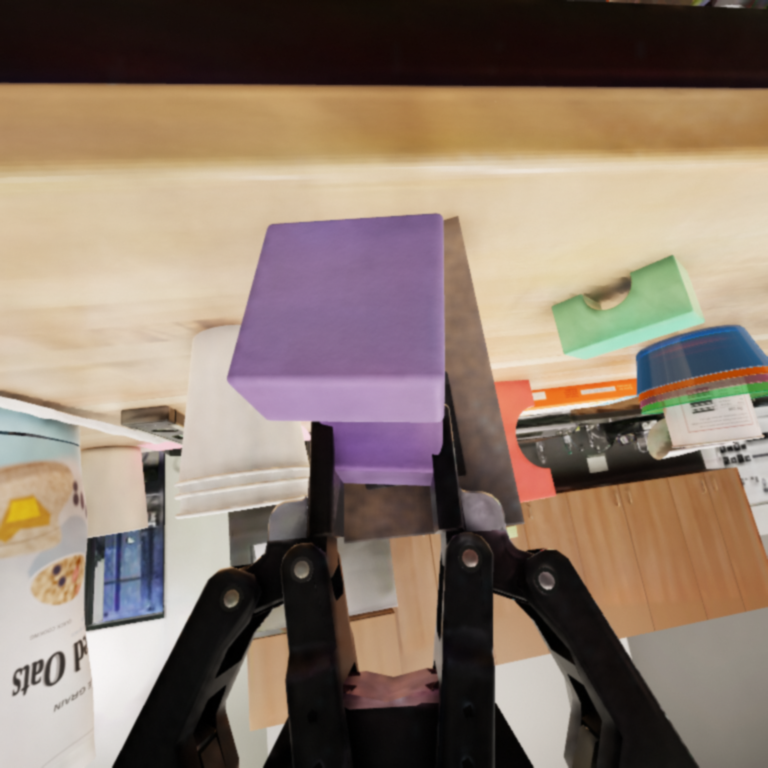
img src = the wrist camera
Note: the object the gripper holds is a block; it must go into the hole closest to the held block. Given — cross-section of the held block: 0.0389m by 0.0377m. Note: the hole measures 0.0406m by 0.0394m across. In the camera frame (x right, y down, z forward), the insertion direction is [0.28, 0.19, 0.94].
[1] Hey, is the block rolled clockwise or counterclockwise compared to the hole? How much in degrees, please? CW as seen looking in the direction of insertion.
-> clockwise, 9°
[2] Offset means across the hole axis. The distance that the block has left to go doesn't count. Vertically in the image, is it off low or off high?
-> Low
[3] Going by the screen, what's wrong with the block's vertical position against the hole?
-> It's low
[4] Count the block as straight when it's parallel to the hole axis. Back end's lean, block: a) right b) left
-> a
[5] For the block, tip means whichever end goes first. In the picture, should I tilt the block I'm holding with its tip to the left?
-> No
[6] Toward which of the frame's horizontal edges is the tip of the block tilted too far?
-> Toward the bottom edge
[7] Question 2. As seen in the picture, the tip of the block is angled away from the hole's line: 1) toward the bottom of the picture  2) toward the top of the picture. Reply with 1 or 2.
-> 1
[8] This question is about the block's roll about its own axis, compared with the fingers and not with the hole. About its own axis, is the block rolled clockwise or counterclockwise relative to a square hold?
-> clockwise
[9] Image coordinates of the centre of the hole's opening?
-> [406, 430]
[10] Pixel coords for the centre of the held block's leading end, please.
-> [388, 430]
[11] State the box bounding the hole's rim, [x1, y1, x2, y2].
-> [353, 370, 466, 490]
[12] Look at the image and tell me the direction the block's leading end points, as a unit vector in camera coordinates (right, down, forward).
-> [0.13, 0.45, 0.88]
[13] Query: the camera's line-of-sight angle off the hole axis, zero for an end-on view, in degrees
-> 14°
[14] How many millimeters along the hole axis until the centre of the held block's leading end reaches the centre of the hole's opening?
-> Can't tell exactly from nearly end-on: about 12 to 29 mm. A side view would help.
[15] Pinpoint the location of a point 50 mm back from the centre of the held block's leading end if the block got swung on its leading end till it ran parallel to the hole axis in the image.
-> [332, 412]
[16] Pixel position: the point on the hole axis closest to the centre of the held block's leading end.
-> [396, 426]
